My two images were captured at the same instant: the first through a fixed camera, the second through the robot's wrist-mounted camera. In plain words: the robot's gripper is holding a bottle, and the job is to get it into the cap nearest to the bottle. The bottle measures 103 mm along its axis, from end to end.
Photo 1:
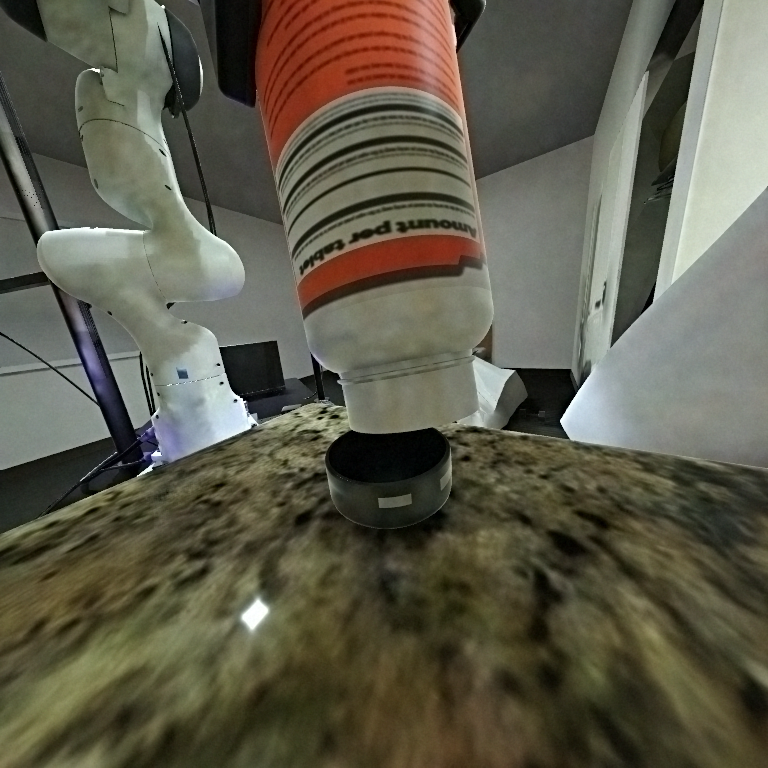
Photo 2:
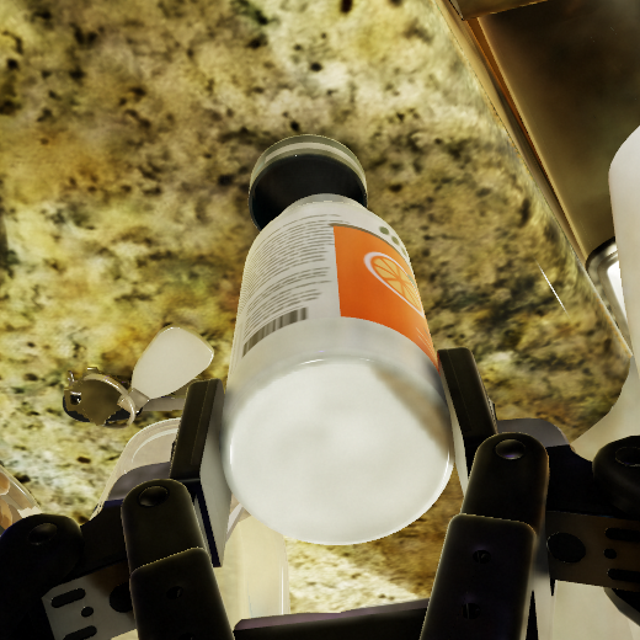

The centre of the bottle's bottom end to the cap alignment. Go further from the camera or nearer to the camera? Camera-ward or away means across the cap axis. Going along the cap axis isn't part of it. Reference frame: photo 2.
Nearer

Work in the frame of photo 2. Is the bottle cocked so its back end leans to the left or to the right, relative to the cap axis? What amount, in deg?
Right, 1°

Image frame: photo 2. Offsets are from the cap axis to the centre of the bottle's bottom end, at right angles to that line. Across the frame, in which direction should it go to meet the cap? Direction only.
left

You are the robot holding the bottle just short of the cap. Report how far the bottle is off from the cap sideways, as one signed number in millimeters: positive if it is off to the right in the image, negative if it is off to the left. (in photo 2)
+6 mm

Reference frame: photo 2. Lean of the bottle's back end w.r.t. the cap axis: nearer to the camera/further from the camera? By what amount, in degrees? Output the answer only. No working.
Nearer, 12°

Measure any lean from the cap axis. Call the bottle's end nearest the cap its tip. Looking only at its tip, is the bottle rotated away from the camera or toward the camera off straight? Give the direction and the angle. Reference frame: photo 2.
Away from the camera, 12°

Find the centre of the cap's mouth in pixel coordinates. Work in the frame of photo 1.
(386, 445)

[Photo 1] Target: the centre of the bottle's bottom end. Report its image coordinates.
(412, 413)

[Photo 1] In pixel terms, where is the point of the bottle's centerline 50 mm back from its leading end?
(381, 238)

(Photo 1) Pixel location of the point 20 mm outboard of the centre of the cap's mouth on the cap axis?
(380, 386)

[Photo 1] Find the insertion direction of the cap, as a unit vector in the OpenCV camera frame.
[0.10, 0.96, 0.26]

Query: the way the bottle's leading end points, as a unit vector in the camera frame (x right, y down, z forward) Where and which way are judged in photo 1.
[0.18, 0.98, 0.06]

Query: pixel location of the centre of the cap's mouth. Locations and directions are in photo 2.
(307, 205)

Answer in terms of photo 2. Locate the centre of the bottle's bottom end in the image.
(325, 246)

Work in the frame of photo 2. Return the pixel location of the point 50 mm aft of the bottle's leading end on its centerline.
(330, 325)

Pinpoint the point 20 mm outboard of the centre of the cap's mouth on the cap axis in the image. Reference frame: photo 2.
(307, 241)

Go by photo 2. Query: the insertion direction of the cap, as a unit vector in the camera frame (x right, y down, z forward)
[0.02, -0.55, 0.84]

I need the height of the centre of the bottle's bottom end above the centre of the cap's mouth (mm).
12 mm

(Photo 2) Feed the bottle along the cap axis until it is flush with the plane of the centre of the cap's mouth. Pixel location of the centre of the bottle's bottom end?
(325, 224)

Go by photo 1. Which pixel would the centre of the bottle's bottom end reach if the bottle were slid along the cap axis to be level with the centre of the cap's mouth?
(415, 450)

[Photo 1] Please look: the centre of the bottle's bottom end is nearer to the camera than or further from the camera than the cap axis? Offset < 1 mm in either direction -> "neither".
Nearer

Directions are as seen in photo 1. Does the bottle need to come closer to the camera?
No.
